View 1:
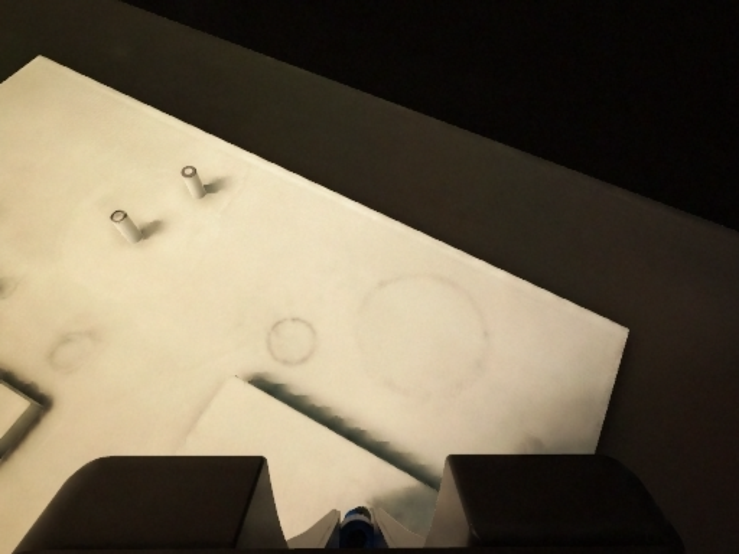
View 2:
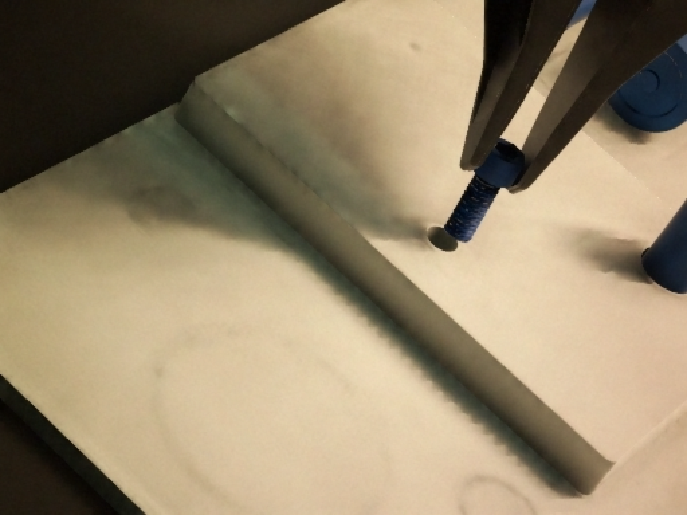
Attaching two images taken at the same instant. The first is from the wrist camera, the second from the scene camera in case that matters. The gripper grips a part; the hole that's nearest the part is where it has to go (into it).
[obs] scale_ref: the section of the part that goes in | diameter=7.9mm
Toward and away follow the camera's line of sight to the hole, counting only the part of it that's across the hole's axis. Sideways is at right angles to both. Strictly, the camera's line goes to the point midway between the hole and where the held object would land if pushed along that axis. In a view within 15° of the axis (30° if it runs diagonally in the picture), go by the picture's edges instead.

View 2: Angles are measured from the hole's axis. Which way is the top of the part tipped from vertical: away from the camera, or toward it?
away
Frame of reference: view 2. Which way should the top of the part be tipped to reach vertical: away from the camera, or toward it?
toward
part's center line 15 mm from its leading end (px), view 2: [483, 189]
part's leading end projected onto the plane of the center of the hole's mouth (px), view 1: [354, 520]
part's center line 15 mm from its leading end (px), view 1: [355, 531]
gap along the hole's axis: 3.3 mm
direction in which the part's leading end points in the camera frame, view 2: [-0.44, 0.77, 0.46]
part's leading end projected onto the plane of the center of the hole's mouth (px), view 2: [451, 242]
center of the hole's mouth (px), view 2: [442, 238]
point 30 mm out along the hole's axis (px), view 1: [364, 522]
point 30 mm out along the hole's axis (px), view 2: [495, 160]
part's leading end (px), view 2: [456, 233]
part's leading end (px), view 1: [354, 520]
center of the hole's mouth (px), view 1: [361, 519]
